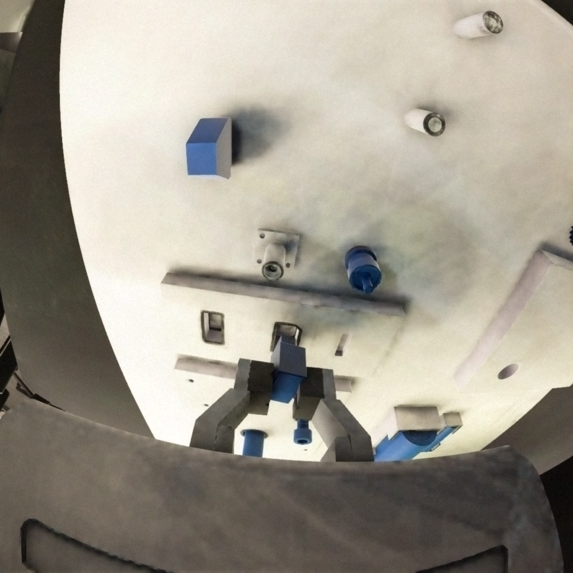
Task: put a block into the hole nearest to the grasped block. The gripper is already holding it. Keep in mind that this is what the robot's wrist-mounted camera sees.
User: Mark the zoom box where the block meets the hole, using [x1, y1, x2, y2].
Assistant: [220, 300, 320, 400]
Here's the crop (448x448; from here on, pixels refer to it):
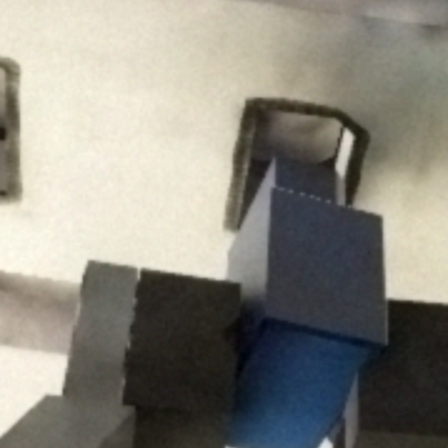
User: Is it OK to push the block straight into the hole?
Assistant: No. Swing the block's rear end 3° farther from the camera, pivoting on its leading end. Turn it 12° counterclockwise, as seen from its rear end. Then slide it straight in.
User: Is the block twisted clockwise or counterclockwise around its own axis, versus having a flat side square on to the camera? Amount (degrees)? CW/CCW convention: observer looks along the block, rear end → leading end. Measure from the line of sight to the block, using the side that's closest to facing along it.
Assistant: clockwise, 18°
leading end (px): (287, 214)
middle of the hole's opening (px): (295, 178)
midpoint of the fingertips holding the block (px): (287, 316)
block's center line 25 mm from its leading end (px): (280, 403)
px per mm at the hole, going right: 9.1
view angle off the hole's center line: 47°
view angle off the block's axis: 46°
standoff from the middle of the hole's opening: 6.0 mm
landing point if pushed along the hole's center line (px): (289, 174)
